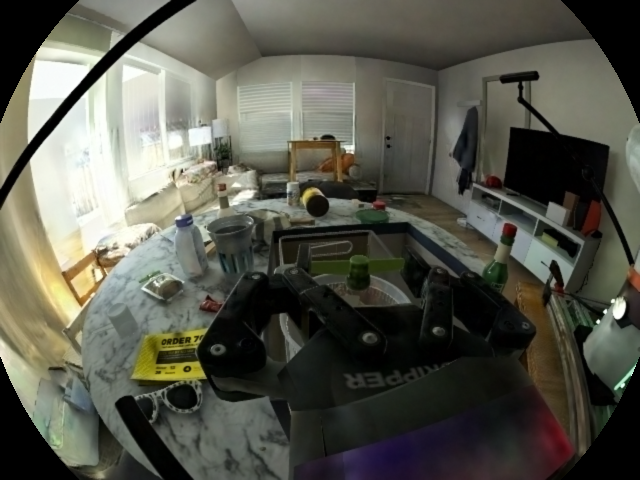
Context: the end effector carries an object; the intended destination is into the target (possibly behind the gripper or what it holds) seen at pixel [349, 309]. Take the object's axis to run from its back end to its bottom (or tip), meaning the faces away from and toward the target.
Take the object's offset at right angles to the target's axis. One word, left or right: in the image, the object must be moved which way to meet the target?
left
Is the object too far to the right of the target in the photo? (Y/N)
Y
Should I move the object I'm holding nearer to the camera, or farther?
I should move it farther.
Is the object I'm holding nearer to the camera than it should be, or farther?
It's nearer than it should be.
